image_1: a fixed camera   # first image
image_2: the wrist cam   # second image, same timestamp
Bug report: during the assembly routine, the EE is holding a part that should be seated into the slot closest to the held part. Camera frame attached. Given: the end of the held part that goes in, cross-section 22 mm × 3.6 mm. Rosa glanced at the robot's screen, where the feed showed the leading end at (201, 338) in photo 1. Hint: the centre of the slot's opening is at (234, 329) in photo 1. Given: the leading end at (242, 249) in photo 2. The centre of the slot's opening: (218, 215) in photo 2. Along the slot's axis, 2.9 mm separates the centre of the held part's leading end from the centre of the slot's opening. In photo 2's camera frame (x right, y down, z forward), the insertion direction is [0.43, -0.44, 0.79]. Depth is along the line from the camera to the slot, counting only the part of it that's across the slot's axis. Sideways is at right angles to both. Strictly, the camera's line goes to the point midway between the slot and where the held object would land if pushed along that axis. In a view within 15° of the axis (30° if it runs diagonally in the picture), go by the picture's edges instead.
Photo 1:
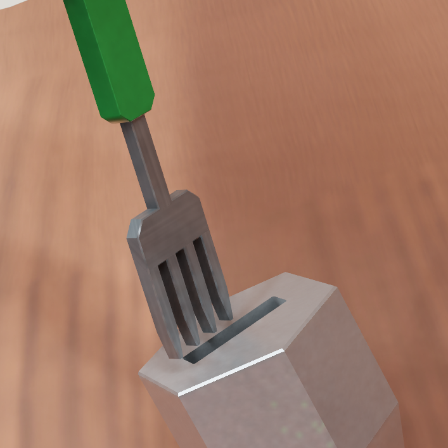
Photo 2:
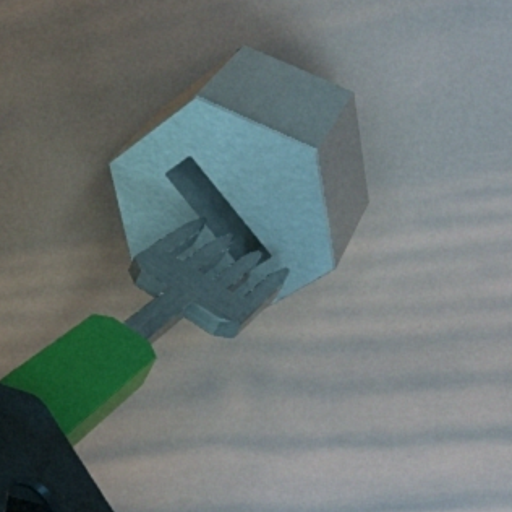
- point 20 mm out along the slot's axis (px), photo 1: (192, 253)
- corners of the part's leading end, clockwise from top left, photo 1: (167, 359), (222, 318), (234, 318), (180, 360)
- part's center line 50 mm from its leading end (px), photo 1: (134, 125)
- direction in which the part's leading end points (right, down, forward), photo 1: [0.30, 0.92, 0.24]
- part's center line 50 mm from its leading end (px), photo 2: (130, 338)
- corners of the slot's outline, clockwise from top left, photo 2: (163, 173), (190, 154), (272, 256), (245, 273)
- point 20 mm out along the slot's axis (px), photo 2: (183, 262)
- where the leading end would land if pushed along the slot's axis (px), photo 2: (246, 243)
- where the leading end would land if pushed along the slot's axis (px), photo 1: (207, 349)
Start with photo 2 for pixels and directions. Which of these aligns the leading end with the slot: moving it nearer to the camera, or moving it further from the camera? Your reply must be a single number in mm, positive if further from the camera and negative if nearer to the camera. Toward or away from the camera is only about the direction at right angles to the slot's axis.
-1.6
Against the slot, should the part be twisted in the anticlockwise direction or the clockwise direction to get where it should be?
clockwise
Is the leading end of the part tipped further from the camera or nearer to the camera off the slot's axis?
further
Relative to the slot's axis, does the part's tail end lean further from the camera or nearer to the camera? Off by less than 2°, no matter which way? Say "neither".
nearer
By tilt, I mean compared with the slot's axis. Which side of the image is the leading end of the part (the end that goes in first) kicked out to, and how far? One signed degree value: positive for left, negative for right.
-8°
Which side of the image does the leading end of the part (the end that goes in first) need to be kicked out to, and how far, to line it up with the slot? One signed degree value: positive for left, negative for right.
8°
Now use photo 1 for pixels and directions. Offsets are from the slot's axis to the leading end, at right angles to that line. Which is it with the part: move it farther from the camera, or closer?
Move it farther from the camera, 3.1 mm.
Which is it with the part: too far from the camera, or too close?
Too close to the camera, 3.1 mm.
